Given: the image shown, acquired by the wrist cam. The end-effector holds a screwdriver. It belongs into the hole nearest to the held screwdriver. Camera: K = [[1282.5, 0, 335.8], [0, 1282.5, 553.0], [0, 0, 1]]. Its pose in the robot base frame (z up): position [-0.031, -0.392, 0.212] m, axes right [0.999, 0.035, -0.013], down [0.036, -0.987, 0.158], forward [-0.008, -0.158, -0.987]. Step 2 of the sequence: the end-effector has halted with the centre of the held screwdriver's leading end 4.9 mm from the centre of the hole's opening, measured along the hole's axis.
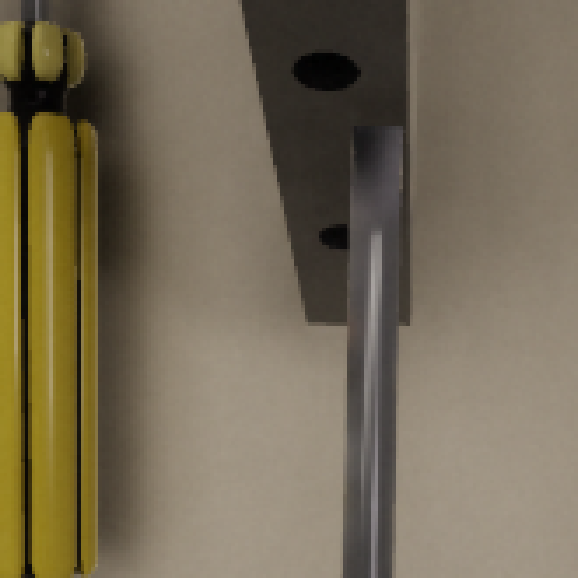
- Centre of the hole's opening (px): (326, 71)
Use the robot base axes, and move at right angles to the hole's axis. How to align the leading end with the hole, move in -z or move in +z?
+z
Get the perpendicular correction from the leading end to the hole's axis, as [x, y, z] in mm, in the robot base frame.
[-5.2, 0.7, 1.8]
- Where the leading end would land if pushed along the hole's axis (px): (378, 84)
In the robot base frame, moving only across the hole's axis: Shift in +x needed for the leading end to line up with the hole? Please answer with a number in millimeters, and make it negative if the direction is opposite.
-5.2
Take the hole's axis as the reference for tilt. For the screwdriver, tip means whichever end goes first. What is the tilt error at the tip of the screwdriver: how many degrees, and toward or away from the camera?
7° toward the camera
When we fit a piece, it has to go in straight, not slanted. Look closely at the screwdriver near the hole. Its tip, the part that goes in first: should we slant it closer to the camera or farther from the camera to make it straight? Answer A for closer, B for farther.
B
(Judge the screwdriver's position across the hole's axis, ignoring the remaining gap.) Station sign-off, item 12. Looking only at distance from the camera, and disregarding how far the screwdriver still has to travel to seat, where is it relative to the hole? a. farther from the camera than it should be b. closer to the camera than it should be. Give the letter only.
a
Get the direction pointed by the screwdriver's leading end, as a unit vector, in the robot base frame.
[-0.01, 0.97, -0.26]
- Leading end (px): (377, 128)
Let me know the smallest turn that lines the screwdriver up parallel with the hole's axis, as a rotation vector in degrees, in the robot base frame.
[-7, 0, -1]
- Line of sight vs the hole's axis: 57°
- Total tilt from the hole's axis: 7°
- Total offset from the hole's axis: 5.6 mm
